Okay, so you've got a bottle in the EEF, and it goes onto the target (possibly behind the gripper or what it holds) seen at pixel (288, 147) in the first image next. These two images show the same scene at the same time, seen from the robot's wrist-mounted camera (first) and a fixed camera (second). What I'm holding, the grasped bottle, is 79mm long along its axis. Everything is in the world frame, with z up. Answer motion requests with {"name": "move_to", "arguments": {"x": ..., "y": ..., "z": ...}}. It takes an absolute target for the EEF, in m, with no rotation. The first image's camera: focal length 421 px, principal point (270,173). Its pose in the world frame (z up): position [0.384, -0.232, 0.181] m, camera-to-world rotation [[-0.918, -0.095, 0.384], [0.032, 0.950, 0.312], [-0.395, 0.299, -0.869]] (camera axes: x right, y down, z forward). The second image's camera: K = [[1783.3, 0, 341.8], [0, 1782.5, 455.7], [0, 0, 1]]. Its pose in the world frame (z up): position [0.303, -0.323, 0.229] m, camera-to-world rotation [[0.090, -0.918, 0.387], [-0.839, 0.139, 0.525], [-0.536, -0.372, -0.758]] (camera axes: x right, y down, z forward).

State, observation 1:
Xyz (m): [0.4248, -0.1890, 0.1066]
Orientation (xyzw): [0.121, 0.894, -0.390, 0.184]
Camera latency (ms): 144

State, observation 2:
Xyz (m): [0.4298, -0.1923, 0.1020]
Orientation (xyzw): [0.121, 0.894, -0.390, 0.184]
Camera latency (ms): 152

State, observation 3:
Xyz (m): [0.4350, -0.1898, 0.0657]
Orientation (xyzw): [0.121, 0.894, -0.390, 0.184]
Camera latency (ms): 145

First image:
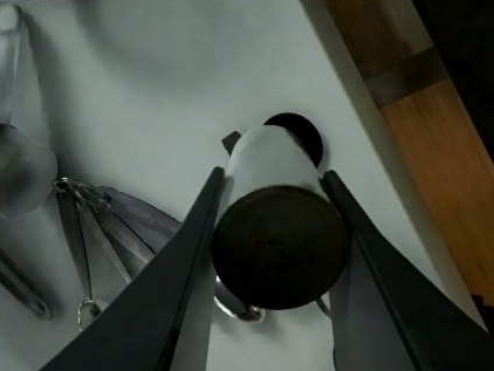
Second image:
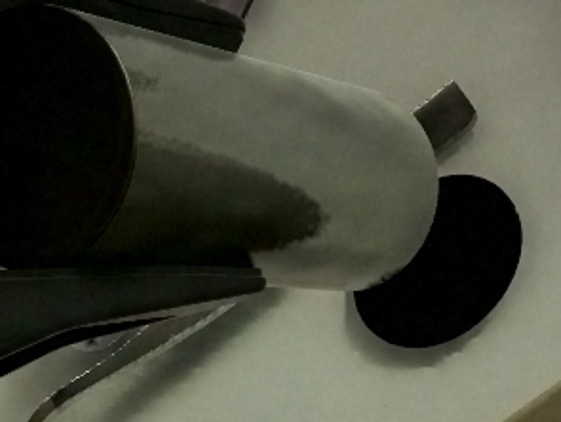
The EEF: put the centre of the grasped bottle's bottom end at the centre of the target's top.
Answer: {"name": "move_to", "arguments": {"x": 0.4370, "y": -0.1895, "z": 0.0381}}
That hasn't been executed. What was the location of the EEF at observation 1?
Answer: [0.4248, -0.1890, 0.1066]
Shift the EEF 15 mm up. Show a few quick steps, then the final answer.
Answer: Now at [0.4350, -0.1898, 0.0657]
Move by [0.0000, 0.0000, 0.0150]
x: 0.4350 + 0.0000 = 0.4350
y: -0.1898 + 0.0000 = -0.1898
z: 0.0657 + 0.0150 = 0.0807
So: {"name": "move_to", "arguments": {"x": 0.4350, "y": -0.1898, "z": 0.0807}}
